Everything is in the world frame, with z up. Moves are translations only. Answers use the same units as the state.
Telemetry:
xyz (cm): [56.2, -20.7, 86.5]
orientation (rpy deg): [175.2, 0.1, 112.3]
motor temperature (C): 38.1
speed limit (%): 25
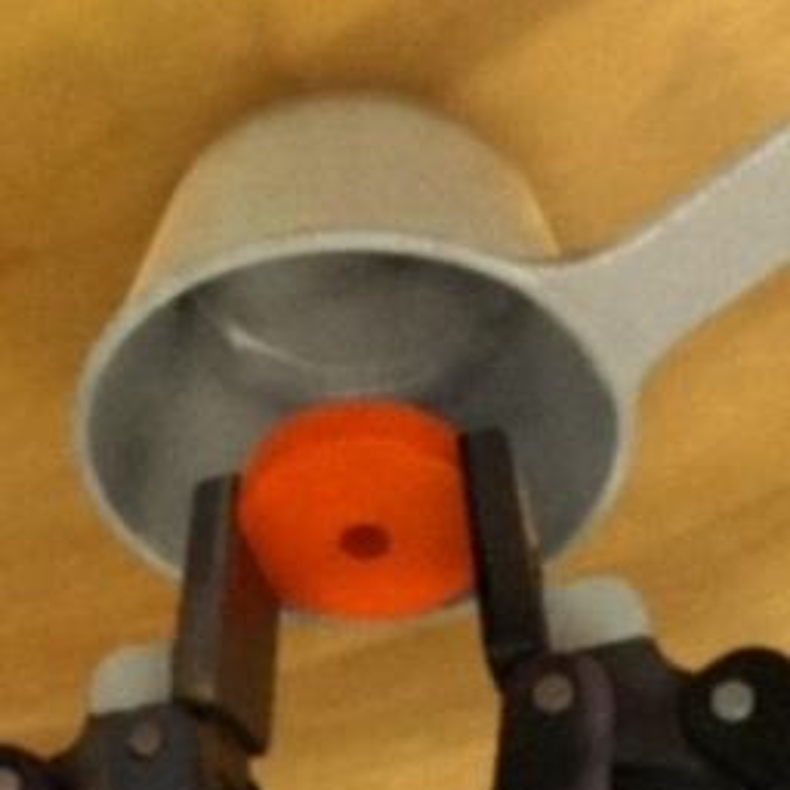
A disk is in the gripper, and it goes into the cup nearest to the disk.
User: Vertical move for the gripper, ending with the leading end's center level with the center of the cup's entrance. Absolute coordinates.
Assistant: [56.2, -20.7, 86.1]

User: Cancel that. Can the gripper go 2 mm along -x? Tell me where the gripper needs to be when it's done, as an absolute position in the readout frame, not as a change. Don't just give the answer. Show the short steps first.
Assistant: Now at [56.2, -20.7, 86.5]
Move by [-0.2, 0.0, 0.0]
x: 56.2 - 0.2 = 56.0
y: -20.7 + 0.0 = -20.7
z: 86.5 + 0.0 = 86.5
Answer: [56.0, -20.7, 86.5]
